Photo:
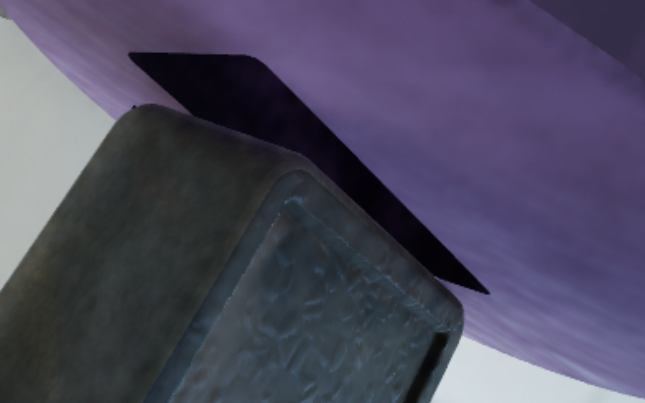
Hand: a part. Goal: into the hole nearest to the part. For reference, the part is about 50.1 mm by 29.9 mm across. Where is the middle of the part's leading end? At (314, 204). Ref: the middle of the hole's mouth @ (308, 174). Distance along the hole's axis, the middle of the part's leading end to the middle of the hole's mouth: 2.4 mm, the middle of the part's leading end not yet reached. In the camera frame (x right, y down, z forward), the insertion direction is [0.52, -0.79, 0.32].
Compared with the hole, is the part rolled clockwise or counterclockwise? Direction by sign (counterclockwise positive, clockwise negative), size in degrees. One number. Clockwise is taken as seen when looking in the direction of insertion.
-8

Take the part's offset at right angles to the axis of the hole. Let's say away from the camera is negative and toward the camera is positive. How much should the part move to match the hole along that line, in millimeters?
+2.5 mm

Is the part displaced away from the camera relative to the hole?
Yes

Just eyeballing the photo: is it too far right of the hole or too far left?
It's too far right.

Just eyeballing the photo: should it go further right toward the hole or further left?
It should go further left.

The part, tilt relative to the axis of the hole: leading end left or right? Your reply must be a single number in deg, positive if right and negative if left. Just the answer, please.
-1

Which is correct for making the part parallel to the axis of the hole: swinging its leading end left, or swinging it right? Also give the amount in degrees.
right, 1°

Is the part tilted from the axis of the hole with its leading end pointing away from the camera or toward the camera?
toward

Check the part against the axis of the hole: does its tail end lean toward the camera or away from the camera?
away

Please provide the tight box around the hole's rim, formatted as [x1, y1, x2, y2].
[121, 51, 495, 298]

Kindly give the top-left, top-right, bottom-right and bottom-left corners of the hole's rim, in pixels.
(121, 51), (256, 55), (495, 298), (338, 243)

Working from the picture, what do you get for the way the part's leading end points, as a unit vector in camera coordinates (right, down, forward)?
[0.51, -0.82, 0.26]

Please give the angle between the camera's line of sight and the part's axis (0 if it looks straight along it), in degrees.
81°

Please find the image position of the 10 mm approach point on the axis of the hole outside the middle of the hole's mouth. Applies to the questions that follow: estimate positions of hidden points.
(270, 239)

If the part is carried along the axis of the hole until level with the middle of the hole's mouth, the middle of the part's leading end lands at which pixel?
(323, 189)

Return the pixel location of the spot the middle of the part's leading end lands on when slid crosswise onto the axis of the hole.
(299, 190)
